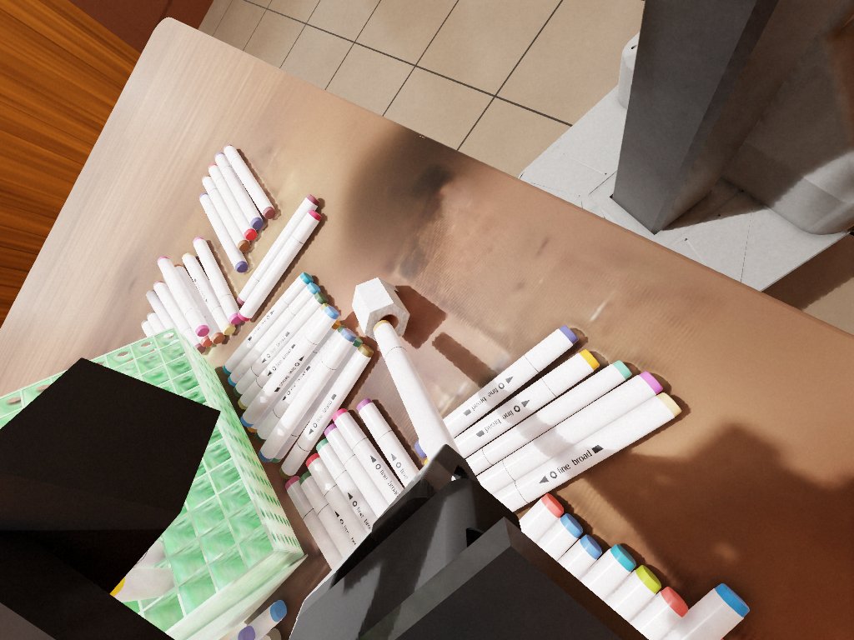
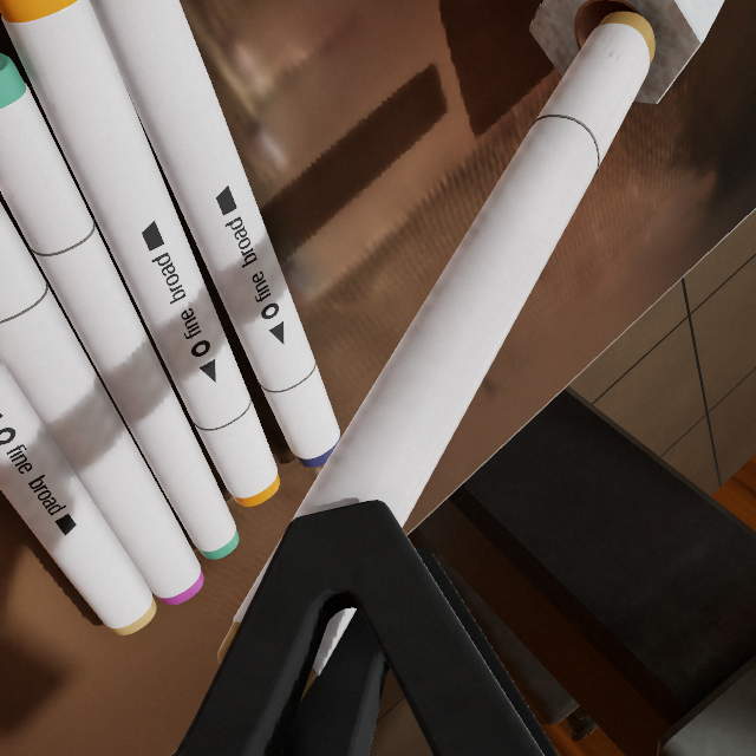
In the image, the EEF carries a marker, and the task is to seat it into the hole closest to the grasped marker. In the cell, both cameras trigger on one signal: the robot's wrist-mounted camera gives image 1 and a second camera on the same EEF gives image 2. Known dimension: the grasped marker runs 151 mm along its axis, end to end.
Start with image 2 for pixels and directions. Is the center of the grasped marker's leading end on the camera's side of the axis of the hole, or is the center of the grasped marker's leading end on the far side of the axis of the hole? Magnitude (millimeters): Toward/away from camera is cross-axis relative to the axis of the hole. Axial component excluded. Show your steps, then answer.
Image 2: leading end at (627, 39), hole at (610, 36)
Image 1: leading end at (381, 327), hole at (387, 324)
Let g be the gap along the axis, d the offset away from image 2's camera, and s the offset to the right in image 2
s ≈ 3.5 mm
In image 2 it looks -1.1 mm out along the axis: 0.64 g + 0.77 d - 0.01 s = -1.1
In image 1 it looks -5.1 mm across the axis (right is positive): 1.0 d + 0.1 s = -5.1
Solving: g = 4.9 mm, d = -5.4 mm
So: camera's side, 5.4 mm
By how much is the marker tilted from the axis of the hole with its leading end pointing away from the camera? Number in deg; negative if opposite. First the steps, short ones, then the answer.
If it were straight, the marker would be seen about 39° from end-on
It's seen about 39° from end-on
Its rear end leans 39 - 39 = 0°
So: 0
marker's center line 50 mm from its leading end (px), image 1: (401, 368)
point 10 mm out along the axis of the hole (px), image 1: (391, 331)
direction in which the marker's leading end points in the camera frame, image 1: [-0.37, -0.54, 0.75]
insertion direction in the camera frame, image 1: [-0.38, -0.53, 0.76]
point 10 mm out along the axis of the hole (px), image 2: (594, 64)
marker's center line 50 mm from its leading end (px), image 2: (536, 197)
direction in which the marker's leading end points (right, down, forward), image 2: [0.47, -0.76, 0.45]
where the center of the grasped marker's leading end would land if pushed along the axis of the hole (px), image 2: (635, 25)
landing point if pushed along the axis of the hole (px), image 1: (379, 323)
